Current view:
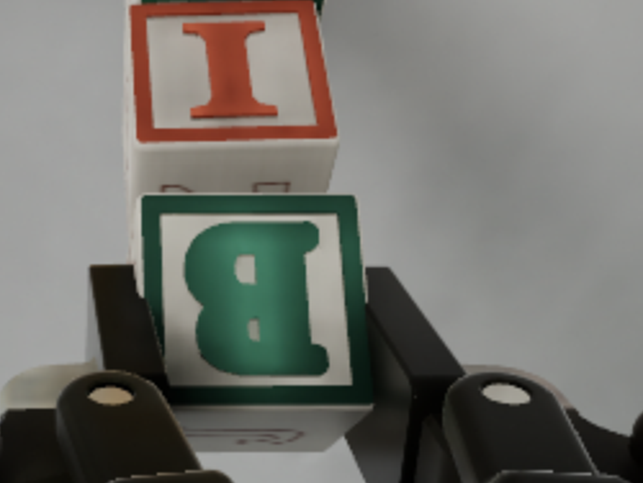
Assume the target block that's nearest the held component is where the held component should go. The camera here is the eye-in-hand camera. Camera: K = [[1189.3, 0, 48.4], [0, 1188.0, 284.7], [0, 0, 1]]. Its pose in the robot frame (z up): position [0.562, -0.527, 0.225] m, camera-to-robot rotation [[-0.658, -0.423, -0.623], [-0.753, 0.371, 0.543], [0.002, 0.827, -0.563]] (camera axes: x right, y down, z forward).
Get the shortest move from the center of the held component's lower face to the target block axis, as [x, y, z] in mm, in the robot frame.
[-4.3, 2.8, 0.0]
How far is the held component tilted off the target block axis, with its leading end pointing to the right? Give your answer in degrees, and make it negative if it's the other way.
+3
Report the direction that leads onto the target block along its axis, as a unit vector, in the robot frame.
[0.00, 0.00, -1.00]
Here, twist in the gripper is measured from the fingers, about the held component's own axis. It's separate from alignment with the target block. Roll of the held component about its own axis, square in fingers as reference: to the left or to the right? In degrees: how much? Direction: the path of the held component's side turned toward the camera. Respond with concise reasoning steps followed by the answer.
Across its leading end, its midline runs from (129, 231) to (335, 230)
Square in the fingers, that would run from (129, 230) to (334, 231)
So it's rolled about 1° to the left
Answer: 1° left
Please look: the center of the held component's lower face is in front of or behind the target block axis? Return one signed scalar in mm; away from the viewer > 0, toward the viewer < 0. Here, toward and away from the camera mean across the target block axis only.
-5.1
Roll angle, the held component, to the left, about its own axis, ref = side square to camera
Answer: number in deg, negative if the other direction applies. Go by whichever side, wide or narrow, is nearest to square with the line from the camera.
-9
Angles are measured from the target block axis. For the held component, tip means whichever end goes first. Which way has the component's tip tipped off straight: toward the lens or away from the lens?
Toward the lens, by 15°.
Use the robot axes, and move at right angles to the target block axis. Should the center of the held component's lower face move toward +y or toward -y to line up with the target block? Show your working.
Move to the right ≈ -0.2 mm, along [-0.50, -0.86, 0.00]
Move away from the viewer ≈ 5.1 mm, along [-0.86, 0.50, 0.00]
y: -0.2 × -0.86 + 5.1 × 0.5 = 2.7 mm
Answer: +y
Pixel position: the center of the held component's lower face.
(232, 231)
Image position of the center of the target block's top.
(228, 208)
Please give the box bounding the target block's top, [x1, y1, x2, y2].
[128, 139, 343, 267]
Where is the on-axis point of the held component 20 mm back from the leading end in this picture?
(239, 362)
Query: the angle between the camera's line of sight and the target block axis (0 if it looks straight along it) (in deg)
53
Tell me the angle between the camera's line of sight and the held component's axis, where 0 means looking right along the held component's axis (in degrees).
69
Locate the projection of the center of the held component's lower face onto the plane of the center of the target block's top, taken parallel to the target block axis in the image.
(227, 187)
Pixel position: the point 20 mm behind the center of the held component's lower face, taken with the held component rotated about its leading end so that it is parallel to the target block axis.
(245, 347)
